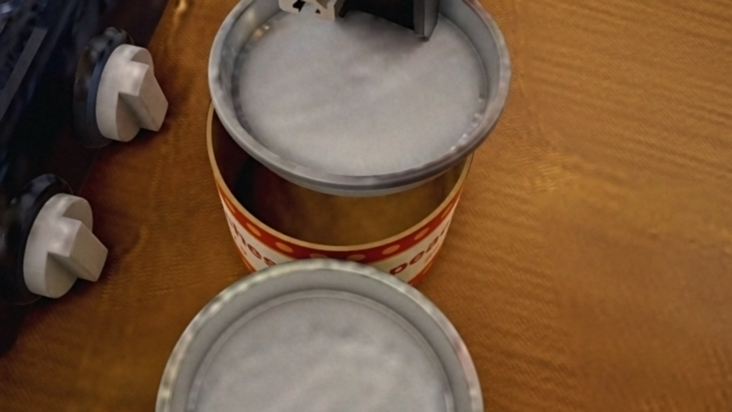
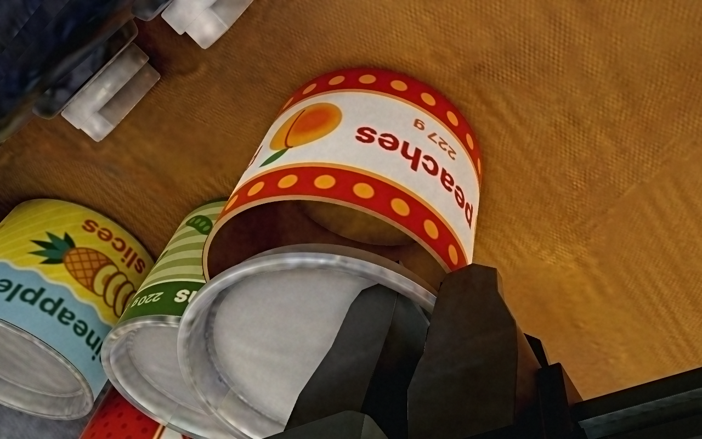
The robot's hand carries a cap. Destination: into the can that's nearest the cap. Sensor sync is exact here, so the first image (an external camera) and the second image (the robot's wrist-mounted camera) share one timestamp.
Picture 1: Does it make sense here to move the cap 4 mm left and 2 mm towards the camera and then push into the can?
Not yet. Swing the cap's tail end 10° towards the camera, pivoting on its leading end. Then make that move, and guide it straight in.
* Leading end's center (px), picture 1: [359, 88]
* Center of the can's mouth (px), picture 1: [341, 125]
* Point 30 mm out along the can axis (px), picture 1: [342, 58]
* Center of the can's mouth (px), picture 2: [329, 297]
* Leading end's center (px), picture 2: [332, 349]
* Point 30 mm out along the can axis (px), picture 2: [292, 406]
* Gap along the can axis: 14 mm
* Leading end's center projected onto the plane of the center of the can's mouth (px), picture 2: [347, 302]
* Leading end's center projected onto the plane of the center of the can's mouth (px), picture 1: [358, 117]

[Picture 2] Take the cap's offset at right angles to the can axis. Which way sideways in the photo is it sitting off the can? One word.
right

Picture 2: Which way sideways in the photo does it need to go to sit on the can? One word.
left
